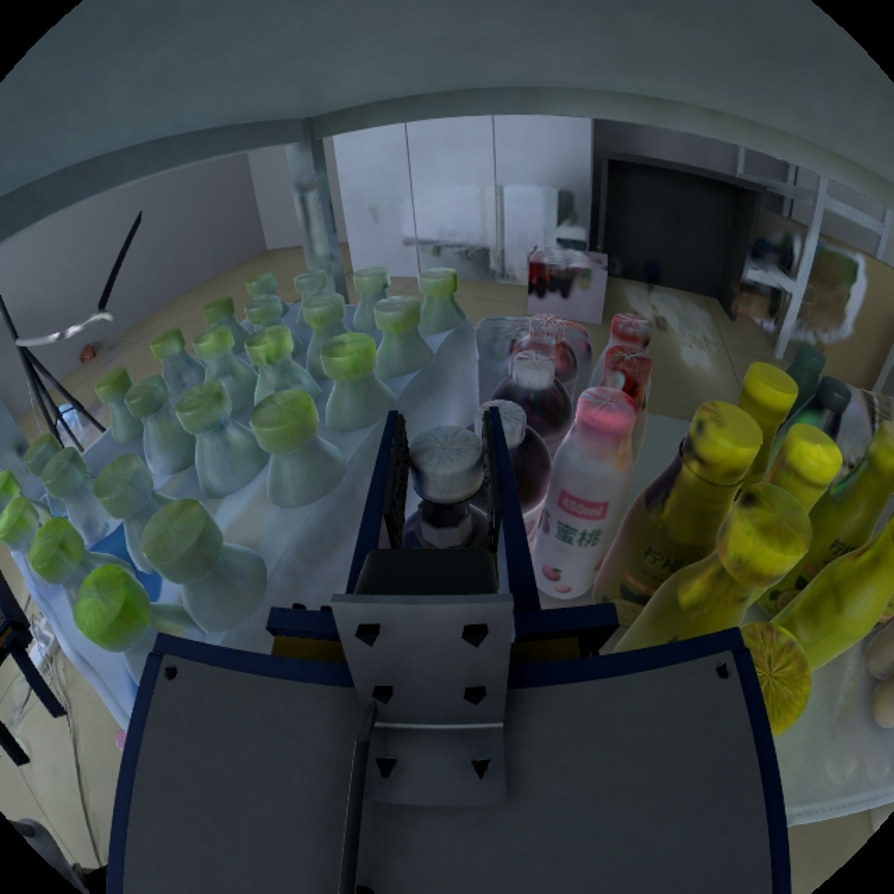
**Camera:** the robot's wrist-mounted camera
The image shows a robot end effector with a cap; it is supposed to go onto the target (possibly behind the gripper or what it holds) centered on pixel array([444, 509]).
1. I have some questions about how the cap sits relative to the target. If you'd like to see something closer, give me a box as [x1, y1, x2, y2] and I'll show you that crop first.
[390, 420, 530, 560]
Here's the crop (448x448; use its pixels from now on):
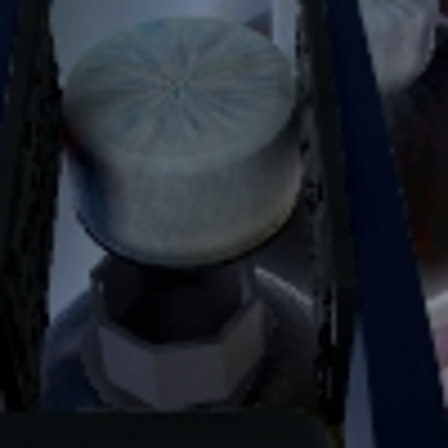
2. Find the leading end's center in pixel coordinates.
(186, 183)
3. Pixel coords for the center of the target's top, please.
(174, 284)
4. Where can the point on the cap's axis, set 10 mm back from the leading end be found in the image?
(181, 132)
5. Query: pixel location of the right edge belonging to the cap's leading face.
(301, 171)
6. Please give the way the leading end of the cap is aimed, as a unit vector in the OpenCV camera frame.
[0.07, 0.74, 0.67]
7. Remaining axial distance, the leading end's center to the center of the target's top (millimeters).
21.8 mm
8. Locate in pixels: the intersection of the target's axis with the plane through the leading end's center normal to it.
(163, 185)
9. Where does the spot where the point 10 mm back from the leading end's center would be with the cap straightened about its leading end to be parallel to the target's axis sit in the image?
(182, 132)
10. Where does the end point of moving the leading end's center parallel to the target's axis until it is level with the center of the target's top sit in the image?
(195, 282)
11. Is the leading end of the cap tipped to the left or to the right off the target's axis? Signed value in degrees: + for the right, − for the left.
0
